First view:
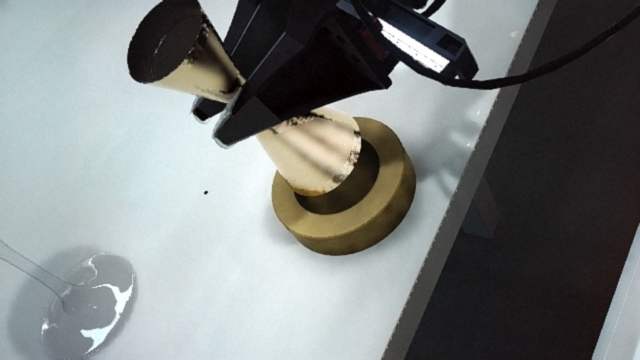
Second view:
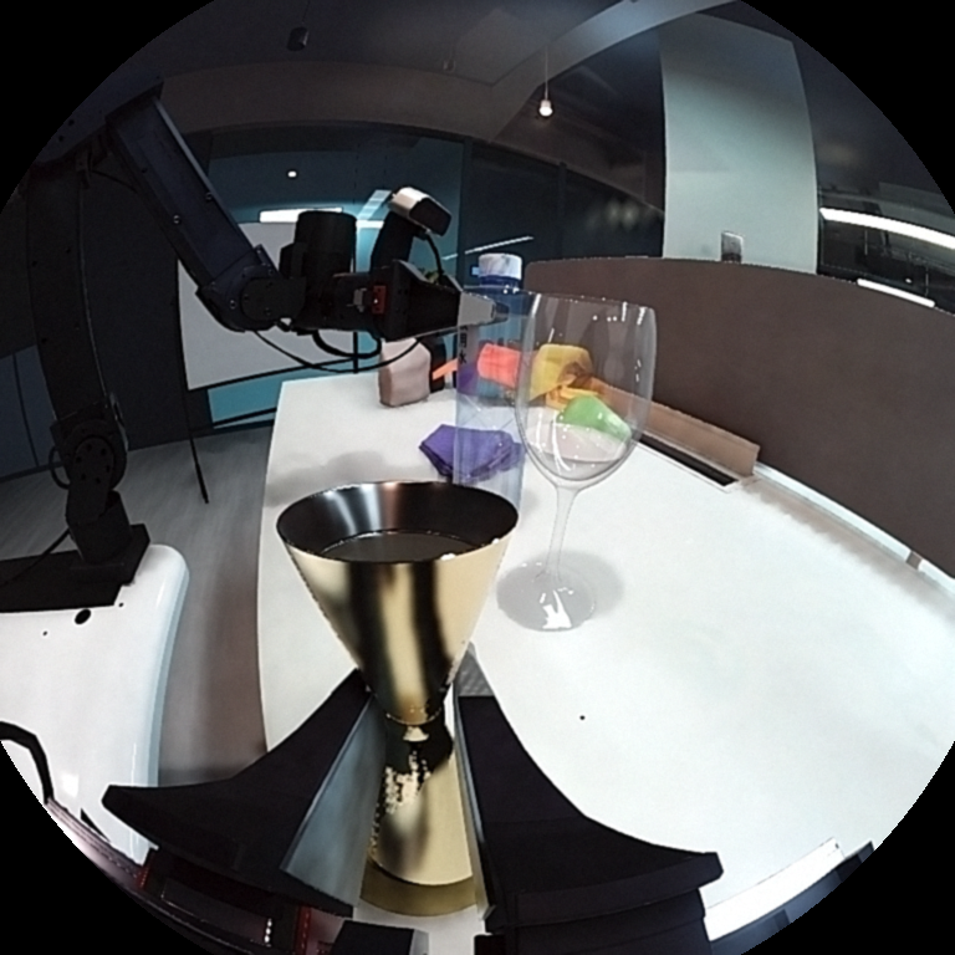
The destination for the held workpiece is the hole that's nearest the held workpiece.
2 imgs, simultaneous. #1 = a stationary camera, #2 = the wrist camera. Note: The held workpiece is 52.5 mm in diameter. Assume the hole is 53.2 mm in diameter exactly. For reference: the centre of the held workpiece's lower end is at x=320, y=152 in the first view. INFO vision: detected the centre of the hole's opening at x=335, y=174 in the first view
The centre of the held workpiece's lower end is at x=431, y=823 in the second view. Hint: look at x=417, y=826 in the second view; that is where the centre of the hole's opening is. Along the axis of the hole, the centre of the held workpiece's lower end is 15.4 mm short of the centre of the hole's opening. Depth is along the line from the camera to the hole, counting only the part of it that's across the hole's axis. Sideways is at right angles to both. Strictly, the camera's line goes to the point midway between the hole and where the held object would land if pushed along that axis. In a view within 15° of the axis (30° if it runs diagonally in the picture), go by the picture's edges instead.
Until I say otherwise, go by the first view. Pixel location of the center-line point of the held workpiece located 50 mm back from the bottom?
x=266, y=113

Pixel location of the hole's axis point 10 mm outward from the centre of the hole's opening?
x=328, y=164

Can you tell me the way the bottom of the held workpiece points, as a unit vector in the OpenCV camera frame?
[0.54, 0.36, 0.76]

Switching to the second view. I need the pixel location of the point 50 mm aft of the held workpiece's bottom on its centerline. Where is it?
x=420, y=756

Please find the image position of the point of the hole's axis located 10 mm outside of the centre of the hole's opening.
x=415, y=822

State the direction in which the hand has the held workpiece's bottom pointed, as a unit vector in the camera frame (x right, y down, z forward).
[-0.02, 0.97, 0.23]

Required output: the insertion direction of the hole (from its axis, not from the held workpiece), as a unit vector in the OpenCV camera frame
[-0.05, 0.90, 0.43]

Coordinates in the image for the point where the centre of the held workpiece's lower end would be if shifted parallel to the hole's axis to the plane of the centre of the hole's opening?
x=433, y=830

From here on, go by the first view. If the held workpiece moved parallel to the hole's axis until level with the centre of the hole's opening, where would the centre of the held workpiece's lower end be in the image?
x=331, y=167

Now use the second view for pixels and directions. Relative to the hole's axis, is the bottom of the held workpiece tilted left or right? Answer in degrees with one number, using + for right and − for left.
2

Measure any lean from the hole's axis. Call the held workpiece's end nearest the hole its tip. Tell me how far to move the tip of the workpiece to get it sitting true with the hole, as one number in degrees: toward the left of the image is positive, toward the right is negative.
2°

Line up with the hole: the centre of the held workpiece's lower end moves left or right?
Left

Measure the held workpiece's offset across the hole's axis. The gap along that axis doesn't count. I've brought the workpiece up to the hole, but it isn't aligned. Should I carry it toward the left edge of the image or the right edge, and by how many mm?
The left edge, 6.3 mm

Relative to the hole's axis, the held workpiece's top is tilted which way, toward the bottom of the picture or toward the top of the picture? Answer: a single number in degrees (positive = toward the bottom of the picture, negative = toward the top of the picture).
-12

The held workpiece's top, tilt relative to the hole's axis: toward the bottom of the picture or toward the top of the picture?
Up
